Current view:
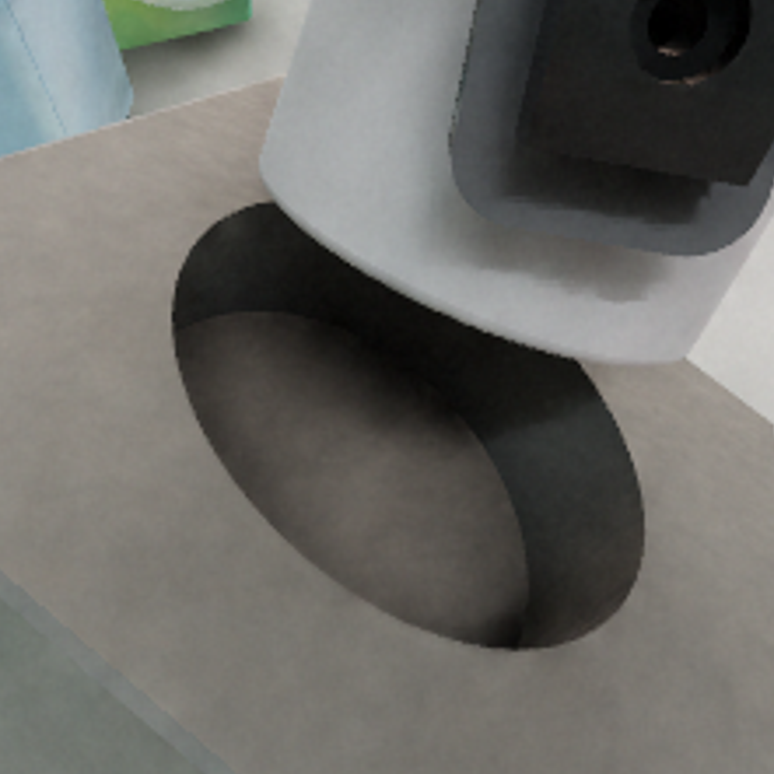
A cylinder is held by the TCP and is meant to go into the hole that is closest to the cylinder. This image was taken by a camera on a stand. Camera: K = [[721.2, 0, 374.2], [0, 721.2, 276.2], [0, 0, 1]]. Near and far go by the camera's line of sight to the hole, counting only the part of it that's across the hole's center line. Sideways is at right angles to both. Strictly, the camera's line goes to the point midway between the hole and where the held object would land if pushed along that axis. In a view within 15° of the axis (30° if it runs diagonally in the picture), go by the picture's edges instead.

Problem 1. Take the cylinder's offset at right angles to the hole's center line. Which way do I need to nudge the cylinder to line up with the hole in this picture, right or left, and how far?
Right, 5.9 mm

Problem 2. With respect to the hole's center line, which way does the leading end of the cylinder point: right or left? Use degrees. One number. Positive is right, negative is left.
13

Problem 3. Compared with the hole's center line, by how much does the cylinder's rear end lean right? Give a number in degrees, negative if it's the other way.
-13

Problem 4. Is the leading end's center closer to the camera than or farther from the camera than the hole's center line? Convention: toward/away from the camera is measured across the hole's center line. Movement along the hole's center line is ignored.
Farther

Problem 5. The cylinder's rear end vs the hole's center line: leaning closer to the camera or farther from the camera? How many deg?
Farther, 9°

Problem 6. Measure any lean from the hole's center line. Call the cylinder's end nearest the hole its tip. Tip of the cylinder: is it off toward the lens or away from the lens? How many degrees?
Toward the lens, 9°

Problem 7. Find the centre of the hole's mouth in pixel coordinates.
(430,375)

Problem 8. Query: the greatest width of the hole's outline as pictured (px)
559 px

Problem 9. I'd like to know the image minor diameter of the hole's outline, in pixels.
336 px

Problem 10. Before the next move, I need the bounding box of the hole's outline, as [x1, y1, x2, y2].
[172, 199, 643, 649]

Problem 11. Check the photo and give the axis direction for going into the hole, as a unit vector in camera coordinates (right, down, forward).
[-0.49, 0.69, 0.53]

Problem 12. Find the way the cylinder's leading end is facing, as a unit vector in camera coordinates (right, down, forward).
[-0.36, 0.87, 0.35]

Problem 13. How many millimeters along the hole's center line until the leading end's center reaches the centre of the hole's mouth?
9.9 mm

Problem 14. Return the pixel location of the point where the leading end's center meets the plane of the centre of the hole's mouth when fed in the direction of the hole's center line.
(428,298)
